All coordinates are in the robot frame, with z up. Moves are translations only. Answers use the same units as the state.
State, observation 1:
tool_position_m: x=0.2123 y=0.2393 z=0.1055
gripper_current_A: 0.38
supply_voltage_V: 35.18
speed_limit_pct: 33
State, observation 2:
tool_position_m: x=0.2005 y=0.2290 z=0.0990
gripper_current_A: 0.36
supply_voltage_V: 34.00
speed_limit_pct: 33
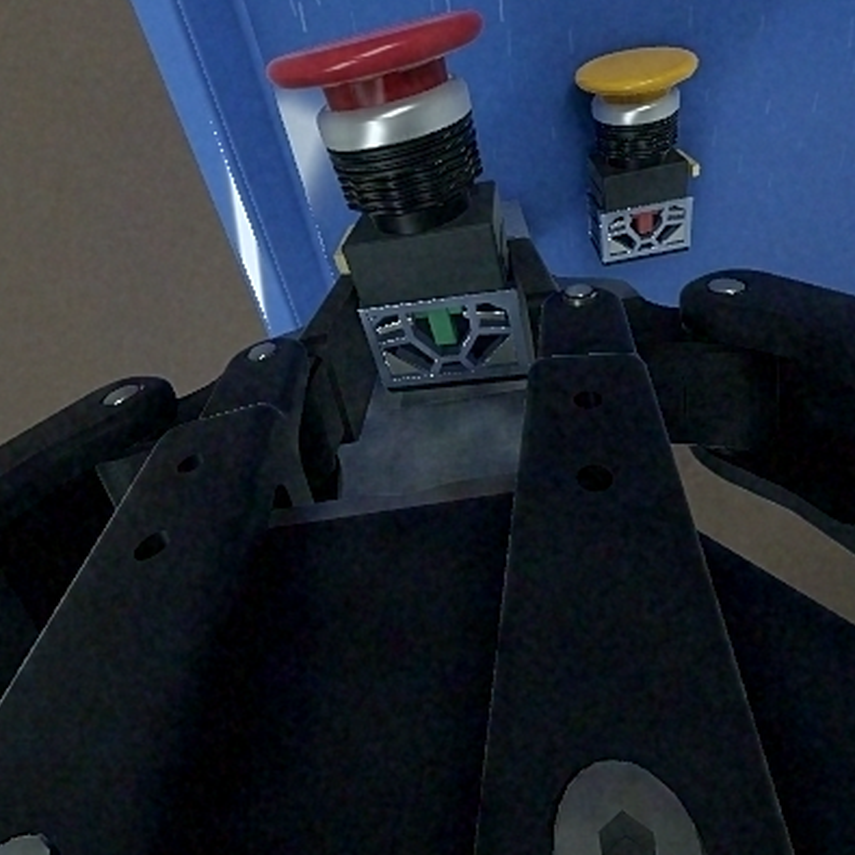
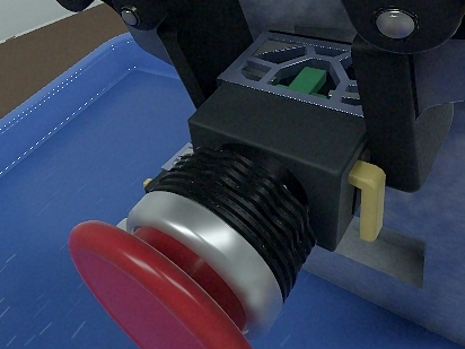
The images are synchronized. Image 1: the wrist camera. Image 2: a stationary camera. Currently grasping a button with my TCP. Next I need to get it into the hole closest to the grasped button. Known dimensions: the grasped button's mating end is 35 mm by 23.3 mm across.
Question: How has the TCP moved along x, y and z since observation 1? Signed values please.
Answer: x=-0.0118 y=-0.0103 z=-0.0065
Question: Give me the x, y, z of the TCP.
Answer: x=0.2005 y=0.2290 z=0.0990
